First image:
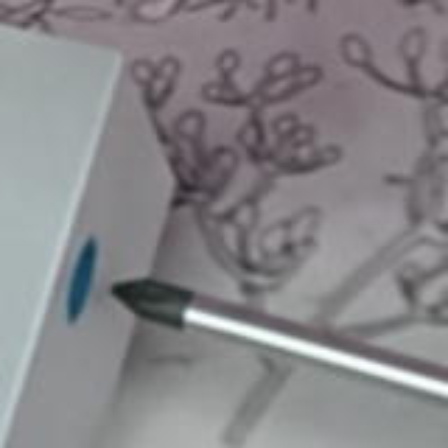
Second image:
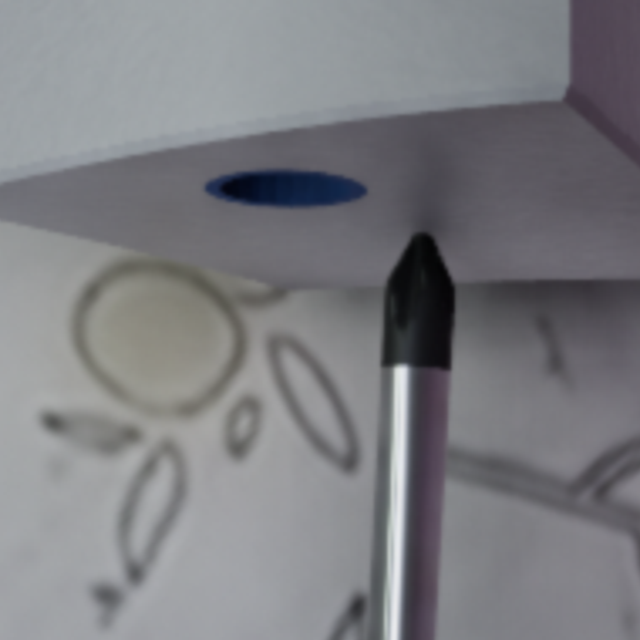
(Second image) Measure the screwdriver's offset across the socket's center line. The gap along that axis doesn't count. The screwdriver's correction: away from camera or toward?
Toward the camera.
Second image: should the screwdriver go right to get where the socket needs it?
no
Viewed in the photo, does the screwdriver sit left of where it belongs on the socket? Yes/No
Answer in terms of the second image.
No
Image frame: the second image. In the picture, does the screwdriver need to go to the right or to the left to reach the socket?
It needs to go to the left.
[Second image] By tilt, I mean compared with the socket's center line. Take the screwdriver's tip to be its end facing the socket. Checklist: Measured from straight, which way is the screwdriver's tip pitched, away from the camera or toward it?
The tip is pitched 2.5° toward the camera.
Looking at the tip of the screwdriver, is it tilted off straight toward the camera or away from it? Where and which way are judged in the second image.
Toward
